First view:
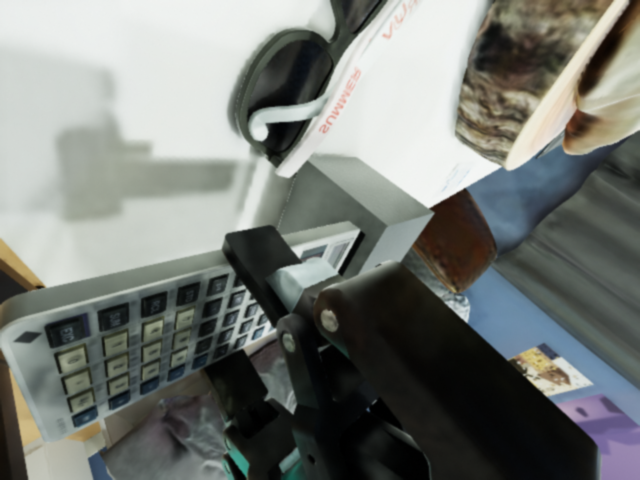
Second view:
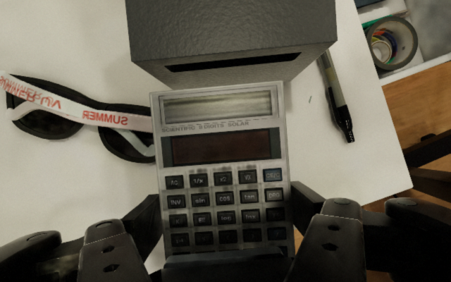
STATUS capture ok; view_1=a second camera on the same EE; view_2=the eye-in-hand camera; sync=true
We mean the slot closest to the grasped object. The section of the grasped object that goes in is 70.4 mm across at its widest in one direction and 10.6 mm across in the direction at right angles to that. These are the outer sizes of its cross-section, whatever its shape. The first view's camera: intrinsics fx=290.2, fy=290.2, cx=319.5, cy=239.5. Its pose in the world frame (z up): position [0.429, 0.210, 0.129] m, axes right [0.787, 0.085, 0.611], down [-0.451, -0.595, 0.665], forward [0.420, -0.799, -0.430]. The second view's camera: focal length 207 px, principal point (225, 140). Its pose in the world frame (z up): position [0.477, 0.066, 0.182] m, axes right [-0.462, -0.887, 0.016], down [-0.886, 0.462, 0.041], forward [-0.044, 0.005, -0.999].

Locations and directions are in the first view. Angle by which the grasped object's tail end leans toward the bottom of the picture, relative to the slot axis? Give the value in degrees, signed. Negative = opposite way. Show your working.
Leading end at (330, 269)
50 mm back along its center line: (262, 296)
If it were straight, that would be at (262, 295)
The difference has a component of 0.3 px toward the bottom of the picture
At about 2.06 px/mm, that's 0.3 / 2.06 = 0.1 mm
Its tail end leans asin(0.1 / 50) = 0° that way
So: 0
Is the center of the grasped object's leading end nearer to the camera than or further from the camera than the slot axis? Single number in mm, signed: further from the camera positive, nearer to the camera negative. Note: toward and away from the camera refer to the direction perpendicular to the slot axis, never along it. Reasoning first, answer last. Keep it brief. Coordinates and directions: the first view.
The first view: leading end at (330, 269), slot at (335, 270)
The second view: leading end at (215, 88), slot at (232, 63)
Let g be the gap along the axis, d the offset away from the first view's camera, and s the offset downward in the first view
s ≈ -1.6 mm
In the first view it looks 2.2 mm out along the axis: 0.71 g + 0.71 d = 2.2
In the second view it looks -9.8 mm across the axis (right is positive): 0.85 d + 0.53 s = -9.8
Solving: g = 13.6 mm, d = -10.5 mm
So: -10.5
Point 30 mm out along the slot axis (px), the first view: (302, 283)
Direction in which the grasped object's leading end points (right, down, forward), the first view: [0.69, -0.19, 0.70]
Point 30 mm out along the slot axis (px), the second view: (236, 117)
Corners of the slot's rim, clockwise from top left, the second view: (163, 65), (302, 52), (294, 60), (171, 72)
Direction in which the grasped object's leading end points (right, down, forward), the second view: [-0.08, -1.00, -0.04]
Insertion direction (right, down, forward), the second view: [-0.09, -1.00, -0.04]
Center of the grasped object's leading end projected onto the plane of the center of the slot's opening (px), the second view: (213, 62)
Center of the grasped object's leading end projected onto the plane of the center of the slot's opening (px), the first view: (345, 264)
